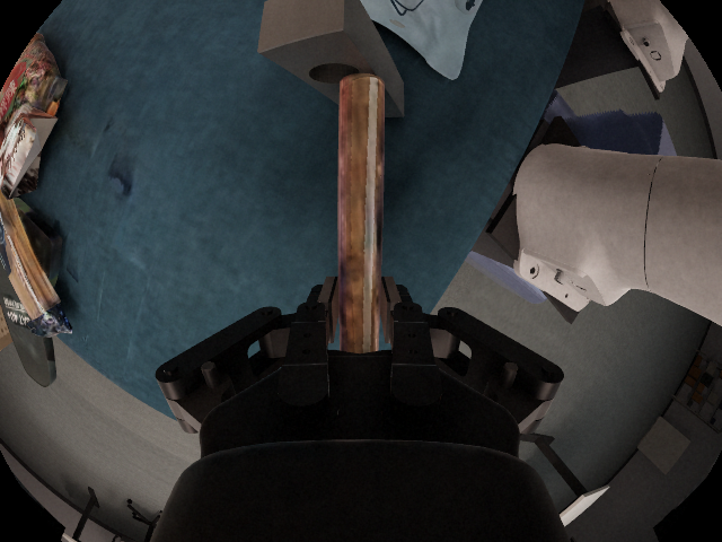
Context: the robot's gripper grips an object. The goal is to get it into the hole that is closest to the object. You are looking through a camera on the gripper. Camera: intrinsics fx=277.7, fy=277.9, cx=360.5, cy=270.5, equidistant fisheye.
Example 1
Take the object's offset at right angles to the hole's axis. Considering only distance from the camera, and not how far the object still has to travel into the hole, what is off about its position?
It is too far from the camera
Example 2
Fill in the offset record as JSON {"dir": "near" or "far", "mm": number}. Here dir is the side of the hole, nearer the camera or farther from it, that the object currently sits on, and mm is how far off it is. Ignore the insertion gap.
{"dir": "far", "mm": 8.0}
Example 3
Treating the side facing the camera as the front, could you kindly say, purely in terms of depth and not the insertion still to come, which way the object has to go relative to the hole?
Toward the front
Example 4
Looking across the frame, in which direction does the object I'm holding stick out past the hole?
To the right.
